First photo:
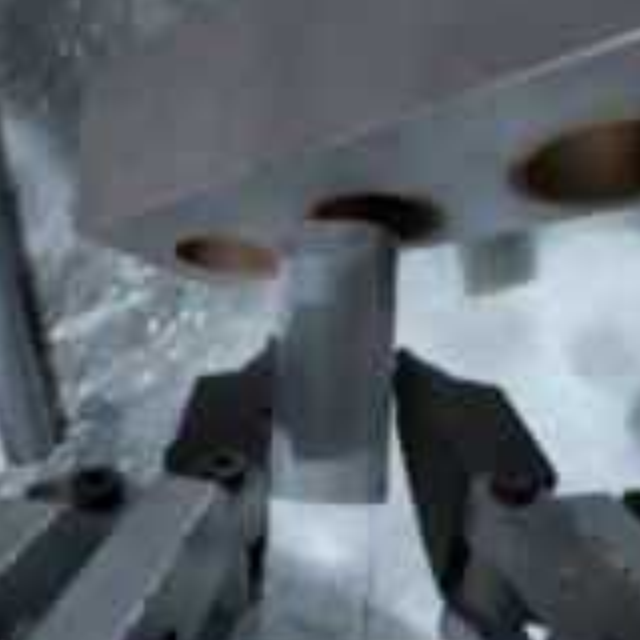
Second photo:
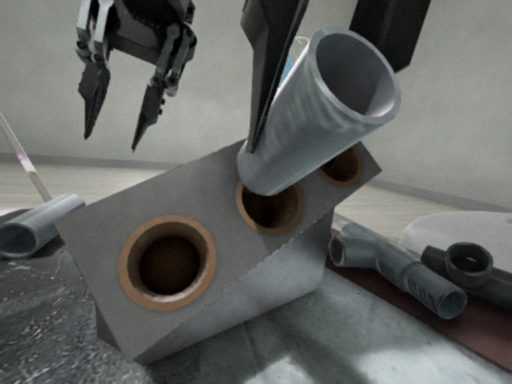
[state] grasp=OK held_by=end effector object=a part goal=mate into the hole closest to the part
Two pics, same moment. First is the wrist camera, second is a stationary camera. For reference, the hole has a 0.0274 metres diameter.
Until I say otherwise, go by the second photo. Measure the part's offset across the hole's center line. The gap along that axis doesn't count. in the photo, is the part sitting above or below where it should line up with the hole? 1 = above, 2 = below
1

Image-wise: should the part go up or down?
Down

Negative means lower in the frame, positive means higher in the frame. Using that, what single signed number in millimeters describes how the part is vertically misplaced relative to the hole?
+10.0 mm

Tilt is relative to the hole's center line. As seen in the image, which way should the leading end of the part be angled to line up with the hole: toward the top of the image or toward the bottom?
bottom

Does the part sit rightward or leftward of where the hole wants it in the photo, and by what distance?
Leftward, 6.7 mm

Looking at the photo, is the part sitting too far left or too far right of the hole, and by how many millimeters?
Too far left, 6.7 mm

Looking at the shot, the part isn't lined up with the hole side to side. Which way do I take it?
Right
